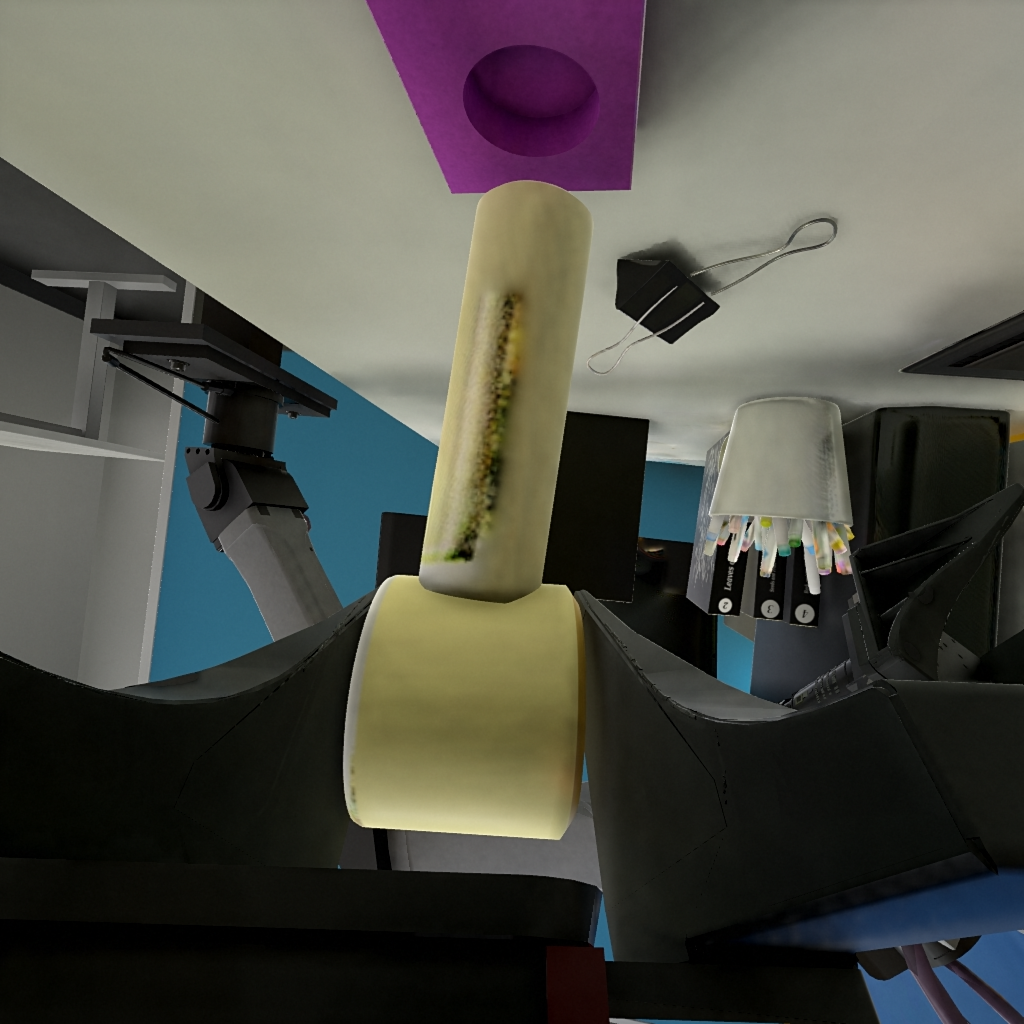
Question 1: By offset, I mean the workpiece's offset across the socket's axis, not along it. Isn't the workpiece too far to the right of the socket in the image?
Yes
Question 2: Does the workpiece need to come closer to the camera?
Yes.
